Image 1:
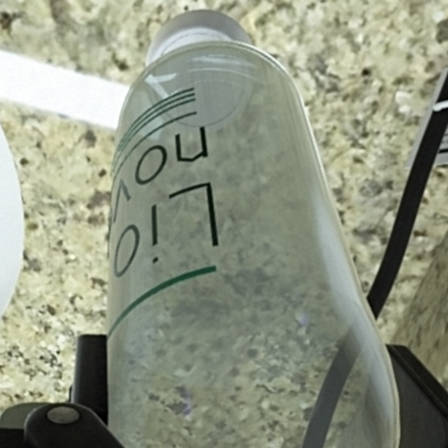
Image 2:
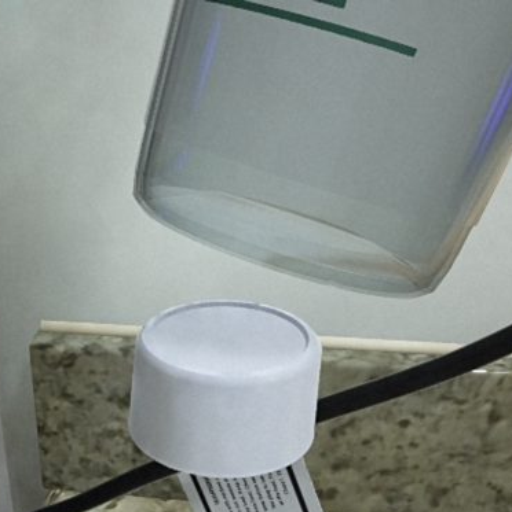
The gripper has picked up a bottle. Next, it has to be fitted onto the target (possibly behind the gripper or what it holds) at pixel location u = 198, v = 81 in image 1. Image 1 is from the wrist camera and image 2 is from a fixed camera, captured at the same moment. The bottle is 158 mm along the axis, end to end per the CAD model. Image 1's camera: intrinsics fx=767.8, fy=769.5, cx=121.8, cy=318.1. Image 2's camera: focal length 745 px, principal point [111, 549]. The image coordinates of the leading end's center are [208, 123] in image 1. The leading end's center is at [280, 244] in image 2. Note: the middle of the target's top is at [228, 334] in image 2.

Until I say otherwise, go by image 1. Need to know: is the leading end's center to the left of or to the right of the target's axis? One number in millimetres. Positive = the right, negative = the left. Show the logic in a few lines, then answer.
Leading end at [208, 123], target at [198, 81]
Gap along the axis ≈ 14.4 mm
Pushed straight on, it lands at [209, 110]
Its miss has a component of 12.7 px to the right
Scale that way ≈ 3.18 px/mm
Offset = 12.7 / 3.18 = 4.0 mm
Answer: 4.0

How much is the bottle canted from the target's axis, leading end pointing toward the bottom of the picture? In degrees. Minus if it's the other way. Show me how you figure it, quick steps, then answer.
Leading end at [208, 123]
50 mm back along its center line: [222, 229]
If it were straight, that would be at [203, 182]
The difference has a component of 50.2 px toward the bottom of the picture
At about 3.71 px/mm, that's 50.2 / 3.71 = 13.5 mm
Its rear end leans asin(13.5 / 50) = 16° that way, so its leading end points toward the top of the picture
Answer: -16

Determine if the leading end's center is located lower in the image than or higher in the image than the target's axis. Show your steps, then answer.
Leading end at [208, 123], target at [198, 81]
Gap along the axis ≈ 14.4 mm
Pushed straight on, it lands at [209, 110]
Its miss has a component of 27.9 px toward the bottom of the picture
Scale that way ≈ 3.2 px/mm
Offset = 27.9 / 3.2 = 8.7 mm
Answer: Lower
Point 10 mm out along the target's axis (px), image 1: [197, 89]
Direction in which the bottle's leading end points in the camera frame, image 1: [0.01, -0.72, 0.69]
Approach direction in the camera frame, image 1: [0.12, -0.51, 0.85]
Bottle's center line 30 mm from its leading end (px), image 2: [352, 44]
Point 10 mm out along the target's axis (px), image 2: [233, 280]
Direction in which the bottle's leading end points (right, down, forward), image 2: [-0.25, 0.81, 0.54]
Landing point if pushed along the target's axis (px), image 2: [270, 322]

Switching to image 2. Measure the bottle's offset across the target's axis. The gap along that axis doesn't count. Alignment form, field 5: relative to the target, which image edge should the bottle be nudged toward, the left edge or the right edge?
Left edge

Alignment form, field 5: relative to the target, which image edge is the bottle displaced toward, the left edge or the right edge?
Right edge

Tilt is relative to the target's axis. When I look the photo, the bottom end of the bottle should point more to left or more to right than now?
right
